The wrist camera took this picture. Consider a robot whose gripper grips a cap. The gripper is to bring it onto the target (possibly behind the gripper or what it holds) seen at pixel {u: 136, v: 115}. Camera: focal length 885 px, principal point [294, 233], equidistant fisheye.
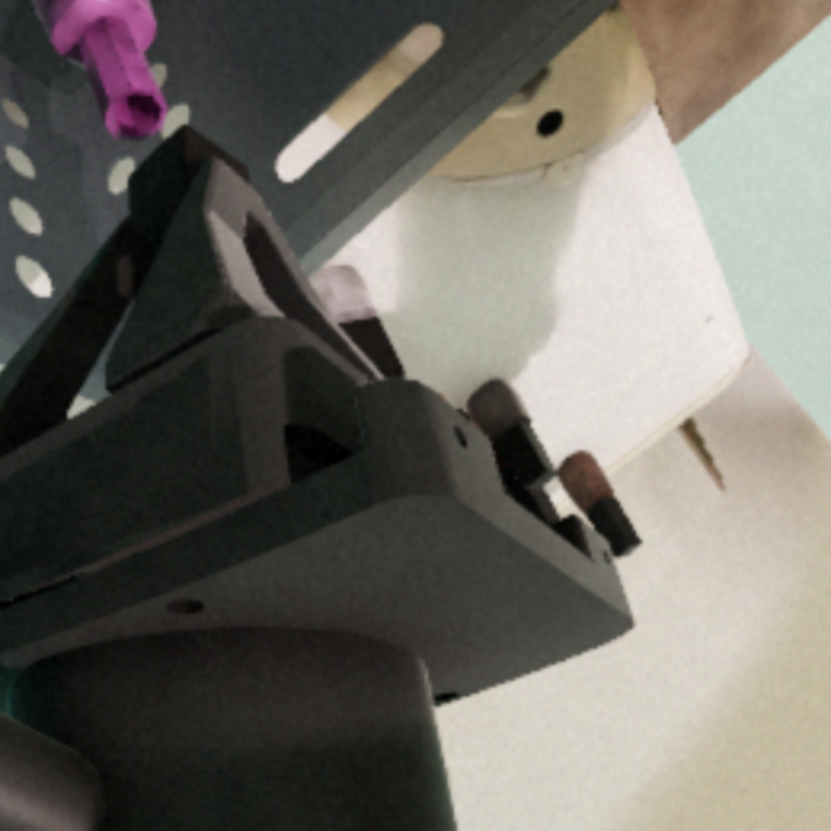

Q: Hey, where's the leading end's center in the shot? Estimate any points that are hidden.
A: [188, 174]
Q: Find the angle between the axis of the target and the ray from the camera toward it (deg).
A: 35 degrees
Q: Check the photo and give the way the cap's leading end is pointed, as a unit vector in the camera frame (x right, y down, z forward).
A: [-0.11, -0.66, 0.75]
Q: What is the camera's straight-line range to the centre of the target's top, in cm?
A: 20.5 cm
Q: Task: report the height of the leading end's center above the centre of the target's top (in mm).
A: 20.2 mm
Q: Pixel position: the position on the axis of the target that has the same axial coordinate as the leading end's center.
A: [156, 166]
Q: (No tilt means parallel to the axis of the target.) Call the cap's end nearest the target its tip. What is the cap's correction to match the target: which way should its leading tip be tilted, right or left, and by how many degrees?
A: Left, 13 degrees
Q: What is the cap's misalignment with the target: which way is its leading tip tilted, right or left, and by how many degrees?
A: Right, 13 degrees
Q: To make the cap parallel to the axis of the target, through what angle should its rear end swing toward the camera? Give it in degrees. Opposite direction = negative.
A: -4
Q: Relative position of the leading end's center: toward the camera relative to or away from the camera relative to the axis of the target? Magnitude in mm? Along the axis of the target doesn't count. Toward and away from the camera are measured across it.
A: Away, 5.7 mm
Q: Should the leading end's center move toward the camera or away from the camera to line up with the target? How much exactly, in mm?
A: Toward, 5.7 mm
